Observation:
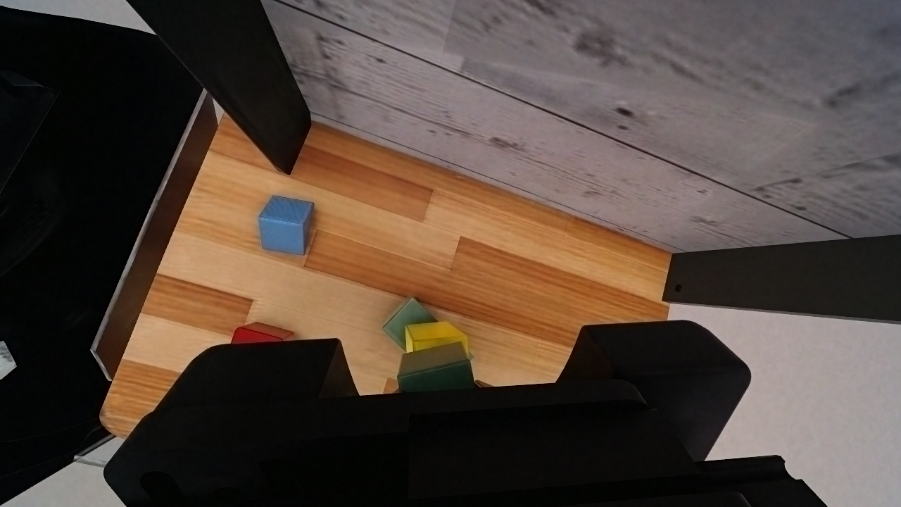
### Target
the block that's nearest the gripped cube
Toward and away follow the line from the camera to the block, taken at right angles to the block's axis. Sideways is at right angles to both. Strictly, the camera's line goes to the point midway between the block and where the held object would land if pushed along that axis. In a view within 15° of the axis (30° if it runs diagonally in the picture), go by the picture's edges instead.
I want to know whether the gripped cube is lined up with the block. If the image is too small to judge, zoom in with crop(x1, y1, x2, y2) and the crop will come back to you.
crop(350, 300, 490, 440)
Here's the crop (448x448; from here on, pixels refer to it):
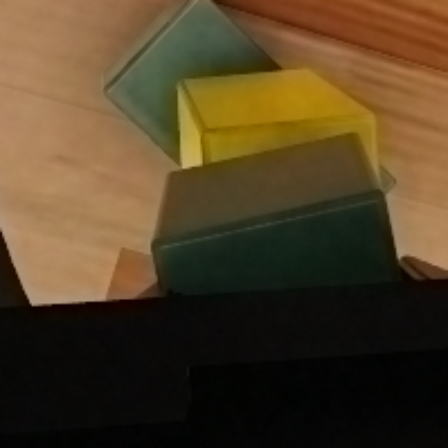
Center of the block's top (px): (295, 212)
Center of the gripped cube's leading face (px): (281, 245)
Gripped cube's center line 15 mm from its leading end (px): (285, 286)
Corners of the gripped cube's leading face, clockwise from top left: (163, 171), (359, 127), (396, 318), (202, 363)
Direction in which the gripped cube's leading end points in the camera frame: [-0.08, -0.01, 1.00]
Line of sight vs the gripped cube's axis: 20°
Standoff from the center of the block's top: 12 mm
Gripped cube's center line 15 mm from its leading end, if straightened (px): (297, 276)
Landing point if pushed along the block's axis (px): (269, 224)

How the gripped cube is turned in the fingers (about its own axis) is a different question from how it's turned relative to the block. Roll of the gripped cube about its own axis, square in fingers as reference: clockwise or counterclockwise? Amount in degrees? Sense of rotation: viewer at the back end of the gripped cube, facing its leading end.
Counterclockwise, 9°

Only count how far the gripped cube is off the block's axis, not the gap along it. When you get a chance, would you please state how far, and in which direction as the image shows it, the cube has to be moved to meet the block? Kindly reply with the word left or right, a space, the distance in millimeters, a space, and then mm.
right 4 mm

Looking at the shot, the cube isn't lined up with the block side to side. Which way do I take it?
Right

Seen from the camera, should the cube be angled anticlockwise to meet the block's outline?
No

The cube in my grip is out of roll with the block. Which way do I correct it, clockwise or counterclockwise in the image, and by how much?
Clockwise, by 8°.

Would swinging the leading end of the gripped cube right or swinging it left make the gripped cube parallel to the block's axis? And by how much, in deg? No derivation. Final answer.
Left, 8°
